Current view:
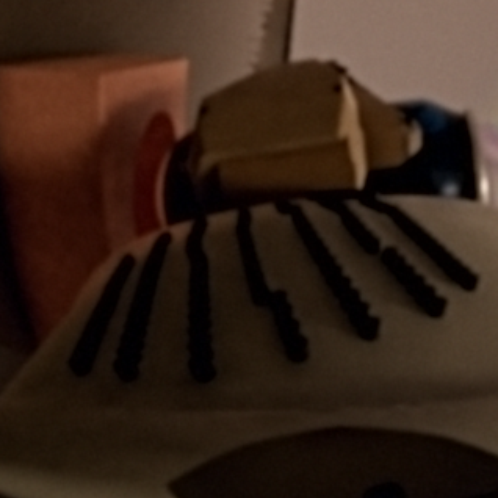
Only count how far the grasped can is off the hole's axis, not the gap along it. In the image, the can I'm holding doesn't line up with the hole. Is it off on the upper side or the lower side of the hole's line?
lower
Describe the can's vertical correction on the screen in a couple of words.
Move it up
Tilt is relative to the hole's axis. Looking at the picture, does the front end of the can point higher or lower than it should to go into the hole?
lower
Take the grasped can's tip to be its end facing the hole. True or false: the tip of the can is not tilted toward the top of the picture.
True
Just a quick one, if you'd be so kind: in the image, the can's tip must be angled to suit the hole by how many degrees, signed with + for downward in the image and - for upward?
-5°
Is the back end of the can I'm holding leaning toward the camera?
Yes.
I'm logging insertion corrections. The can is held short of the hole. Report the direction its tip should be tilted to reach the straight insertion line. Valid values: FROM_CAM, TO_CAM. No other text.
TO_CAM
